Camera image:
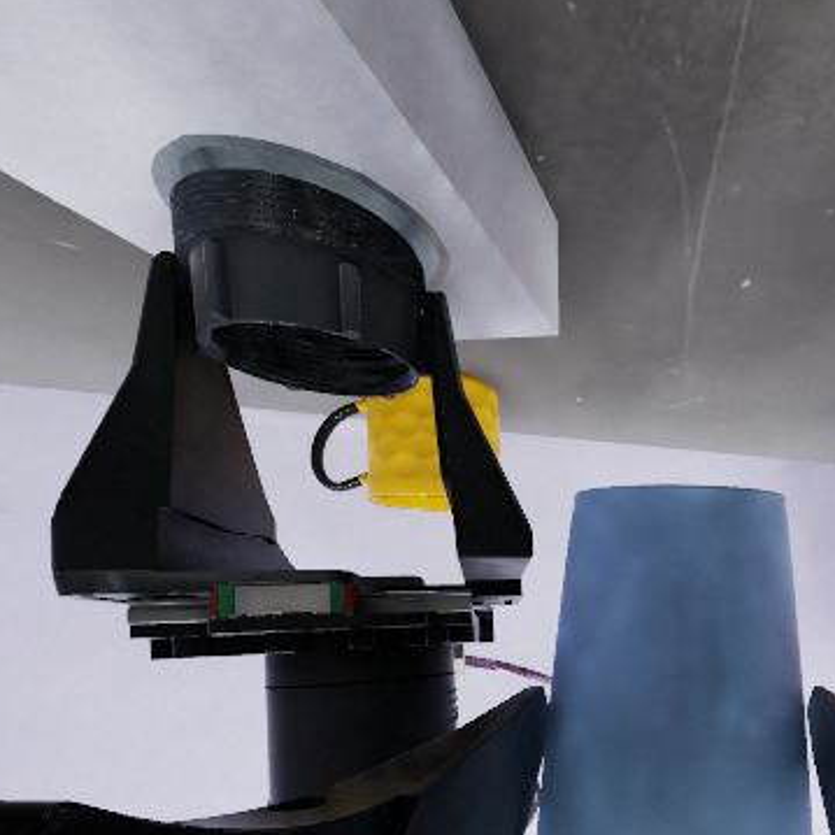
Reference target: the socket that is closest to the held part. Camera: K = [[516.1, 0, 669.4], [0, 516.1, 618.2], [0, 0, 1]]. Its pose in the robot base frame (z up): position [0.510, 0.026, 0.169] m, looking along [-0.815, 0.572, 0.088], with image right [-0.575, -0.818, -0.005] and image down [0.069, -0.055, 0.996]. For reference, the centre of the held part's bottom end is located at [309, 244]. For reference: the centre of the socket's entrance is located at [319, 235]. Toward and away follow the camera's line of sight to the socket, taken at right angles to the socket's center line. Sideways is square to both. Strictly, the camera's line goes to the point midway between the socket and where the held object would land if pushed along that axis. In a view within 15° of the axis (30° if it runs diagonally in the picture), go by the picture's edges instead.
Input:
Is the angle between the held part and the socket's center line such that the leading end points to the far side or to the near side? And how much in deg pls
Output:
1 deg to the far side
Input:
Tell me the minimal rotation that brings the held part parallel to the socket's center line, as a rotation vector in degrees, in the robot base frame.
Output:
[-1, 0, 0]
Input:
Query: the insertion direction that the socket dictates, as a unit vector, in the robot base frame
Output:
[0.00, 0.00, -1.00]
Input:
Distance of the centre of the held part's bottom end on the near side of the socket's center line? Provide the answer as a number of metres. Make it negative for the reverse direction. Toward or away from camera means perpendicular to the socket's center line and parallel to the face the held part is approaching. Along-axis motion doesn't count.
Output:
-0.005
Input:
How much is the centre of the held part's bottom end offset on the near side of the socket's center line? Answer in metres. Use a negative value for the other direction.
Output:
-0.005
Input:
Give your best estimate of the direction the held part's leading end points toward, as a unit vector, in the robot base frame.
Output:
[0.00, 0.02, -1.00]
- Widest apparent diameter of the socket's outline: 283 px
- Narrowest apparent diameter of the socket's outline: 114 px
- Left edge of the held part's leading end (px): [171, 205]
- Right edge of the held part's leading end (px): [421, 275]
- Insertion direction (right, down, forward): [0.01, -1.00, -0.09]
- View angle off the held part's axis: 62 deg
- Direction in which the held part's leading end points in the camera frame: [-0.01, -1.00, -0.08]
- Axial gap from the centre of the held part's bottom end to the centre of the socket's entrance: 0.001 m
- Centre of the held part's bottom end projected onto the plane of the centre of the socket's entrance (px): [309, 241]
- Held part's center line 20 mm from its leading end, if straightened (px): [313, 320]
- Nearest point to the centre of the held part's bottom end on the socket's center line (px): [319, 237]
